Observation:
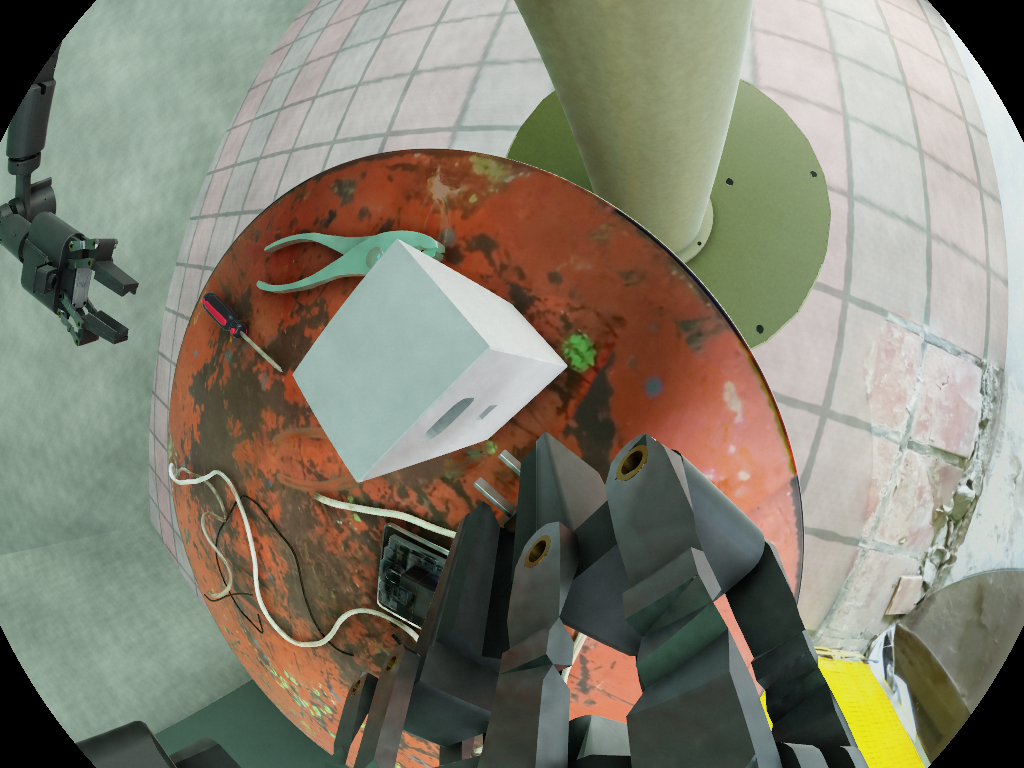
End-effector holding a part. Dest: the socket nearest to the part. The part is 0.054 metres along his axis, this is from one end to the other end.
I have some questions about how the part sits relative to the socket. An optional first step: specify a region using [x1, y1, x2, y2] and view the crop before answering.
[400, 370, 570, 540]
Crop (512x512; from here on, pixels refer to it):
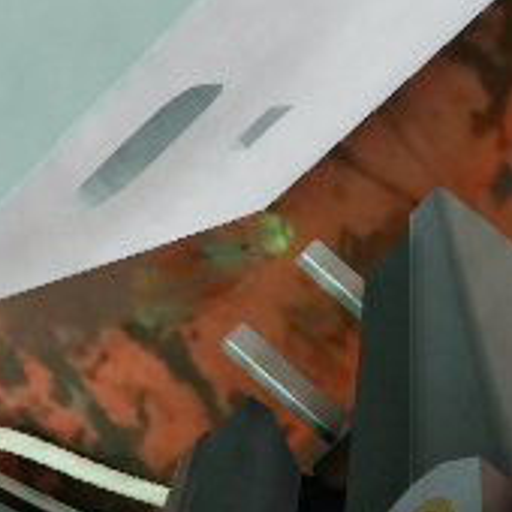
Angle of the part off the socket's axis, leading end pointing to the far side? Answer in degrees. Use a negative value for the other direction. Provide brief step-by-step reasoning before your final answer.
If it were straight, the part would be seen about 85° from end-on
It's seen about 89° from end-on
Its tail end leans 89 - 85 = 4° to the far side, so its leading end points to the near side
Answer: -4
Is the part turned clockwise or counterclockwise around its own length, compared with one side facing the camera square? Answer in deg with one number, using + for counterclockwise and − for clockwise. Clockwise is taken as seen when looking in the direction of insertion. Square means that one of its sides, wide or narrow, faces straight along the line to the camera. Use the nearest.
23
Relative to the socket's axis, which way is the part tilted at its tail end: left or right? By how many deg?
right, 9 degrees
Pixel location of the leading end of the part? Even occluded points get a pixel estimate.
[266, 292]
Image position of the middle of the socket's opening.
[141, 150]
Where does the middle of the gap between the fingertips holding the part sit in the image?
[384, 403]
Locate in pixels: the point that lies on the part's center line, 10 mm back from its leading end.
[336, 354]
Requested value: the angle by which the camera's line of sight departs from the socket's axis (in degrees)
76 degrees
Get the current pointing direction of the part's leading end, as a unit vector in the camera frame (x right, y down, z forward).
[-0.75, -0.65, 0.12]
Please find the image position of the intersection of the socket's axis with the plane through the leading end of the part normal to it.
[260, 299]
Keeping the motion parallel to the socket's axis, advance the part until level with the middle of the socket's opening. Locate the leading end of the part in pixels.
[146, 140]
